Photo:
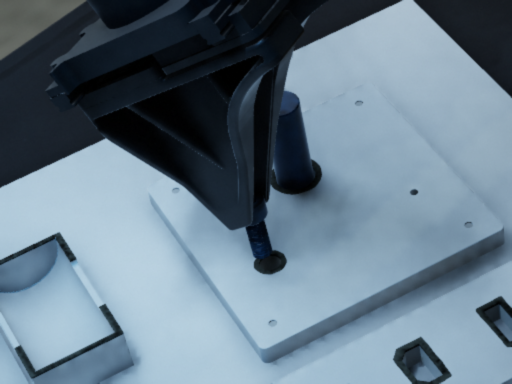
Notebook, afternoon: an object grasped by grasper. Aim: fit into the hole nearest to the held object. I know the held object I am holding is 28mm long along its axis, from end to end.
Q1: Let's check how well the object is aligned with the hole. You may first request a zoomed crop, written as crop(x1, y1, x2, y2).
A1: crop(220, 200, 320, 300)
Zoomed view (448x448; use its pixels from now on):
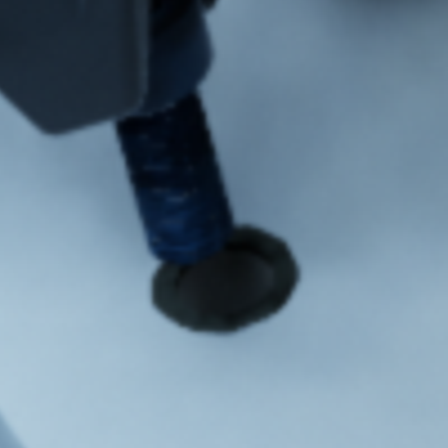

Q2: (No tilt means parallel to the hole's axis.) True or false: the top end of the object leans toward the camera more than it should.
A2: False

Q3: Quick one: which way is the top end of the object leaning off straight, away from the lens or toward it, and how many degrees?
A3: Away from the lens, 7°
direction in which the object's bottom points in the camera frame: [0.21, 0.76, 0.61]

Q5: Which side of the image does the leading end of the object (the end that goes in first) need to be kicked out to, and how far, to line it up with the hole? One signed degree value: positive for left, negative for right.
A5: 2°
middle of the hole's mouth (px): (224, 279)
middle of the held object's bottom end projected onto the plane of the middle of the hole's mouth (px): (203, 283)
